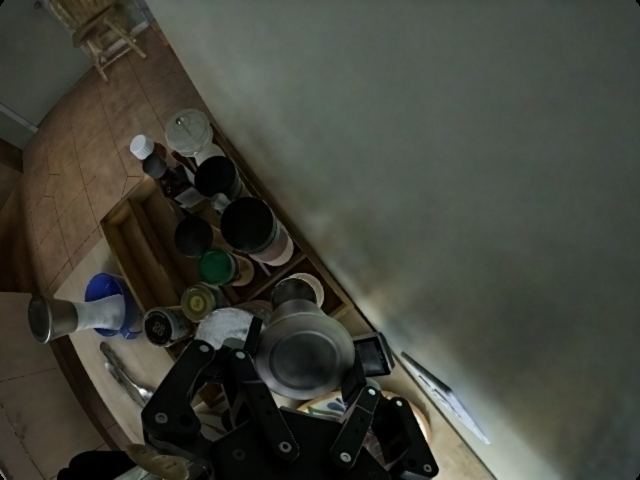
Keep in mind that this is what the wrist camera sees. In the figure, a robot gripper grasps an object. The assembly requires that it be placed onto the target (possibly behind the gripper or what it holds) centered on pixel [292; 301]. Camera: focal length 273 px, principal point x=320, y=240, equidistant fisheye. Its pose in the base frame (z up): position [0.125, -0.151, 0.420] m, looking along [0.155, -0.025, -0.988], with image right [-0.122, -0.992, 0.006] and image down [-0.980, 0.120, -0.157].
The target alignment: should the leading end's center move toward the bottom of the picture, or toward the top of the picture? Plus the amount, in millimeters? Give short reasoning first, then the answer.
Leading end at x=298, y=326, target at x=292, y=301
Gap along the axis ≈ 33.6 mm
Pushed straight on, it lands at x=300, y=320
Its miss has a component of 19.0 px toward the bottom of the picture
Scale that way ≈ 1.03 px/mm
Offset = 19.0 / 1.03 = 18.4 mm
Answer: Up, 18.4 mm
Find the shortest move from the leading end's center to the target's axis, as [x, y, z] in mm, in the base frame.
[19.2, 5.3, 0.0]
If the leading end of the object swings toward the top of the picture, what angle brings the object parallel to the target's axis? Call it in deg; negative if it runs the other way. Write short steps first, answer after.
Leading end at x=298, y=326
50 mm back along its center line: x=303, y=353
If it were straight, that would be at x=292, y=337
The difference has a component of 16.4 px toward the bottom of the picture
At about 1.45 px/mm, that's 16.4 / 1.45 = 11.3 mm
Its tail end leans asin(11.3 / 50) = 13° that way, so its leading end points toward the top of the picture
Answer: -13
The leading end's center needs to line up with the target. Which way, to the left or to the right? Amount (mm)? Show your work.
Leading end at x=298, y=326, target at x=292, y=301
Gap along the axis ≈ 33.6 mm
Pushed straight on, it lands at x=300, y=320
Its miss has a component of 7.9 px to the right
Scale that way ≈ 1.05 px/mm
Offset = 7.9 / 1.05 = 7.5 mm
Answer: Left, 7.5 mm
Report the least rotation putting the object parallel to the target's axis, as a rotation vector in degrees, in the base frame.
[-6, 14, 0]
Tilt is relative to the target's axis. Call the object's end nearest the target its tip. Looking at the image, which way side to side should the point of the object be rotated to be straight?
Right
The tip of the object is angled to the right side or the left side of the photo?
It is angled to the left side.
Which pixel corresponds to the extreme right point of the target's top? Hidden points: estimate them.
x=315, y=301
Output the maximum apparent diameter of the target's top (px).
46 px
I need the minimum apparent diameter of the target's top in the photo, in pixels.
44 px
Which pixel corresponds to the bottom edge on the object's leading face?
x=298, y=351
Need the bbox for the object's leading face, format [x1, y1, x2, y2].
[269, 299, 326, 351]
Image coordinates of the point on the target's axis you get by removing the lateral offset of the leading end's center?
x=289, y=304
